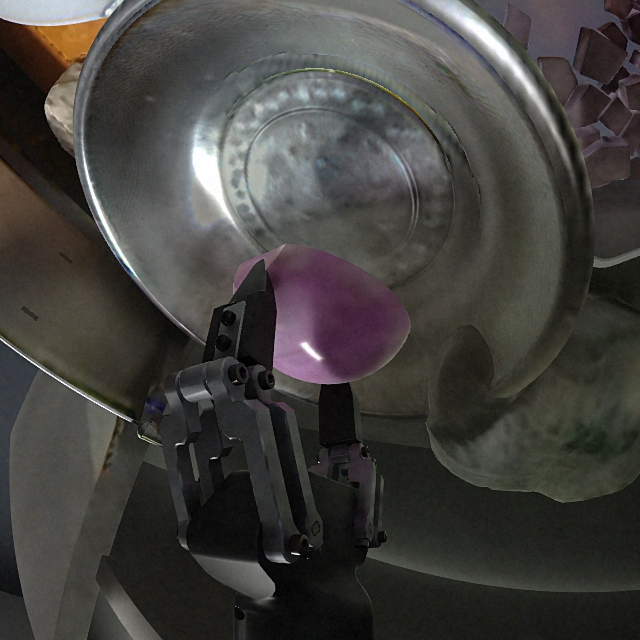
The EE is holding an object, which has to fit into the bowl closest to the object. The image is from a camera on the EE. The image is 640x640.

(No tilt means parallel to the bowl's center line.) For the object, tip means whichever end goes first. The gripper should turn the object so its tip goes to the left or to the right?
So the tip goes to the left.
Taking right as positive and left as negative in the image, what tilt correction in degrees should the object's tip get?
-6°
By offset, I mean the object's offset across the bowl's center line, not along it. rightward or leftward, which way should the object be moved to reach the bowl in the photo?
leftward
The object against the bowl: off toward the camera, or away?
toward the camera
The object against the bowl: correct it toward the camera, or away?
away
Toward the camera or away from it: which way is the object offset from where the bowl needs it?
Toward
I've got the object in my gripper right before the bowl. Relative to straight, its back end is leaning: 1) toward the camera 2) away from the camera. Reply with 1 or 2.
2
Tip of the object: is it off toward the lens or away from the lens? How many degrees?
Toward the lens, 6°
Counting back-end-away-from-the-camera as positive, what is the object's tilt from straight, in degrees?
6 degrees
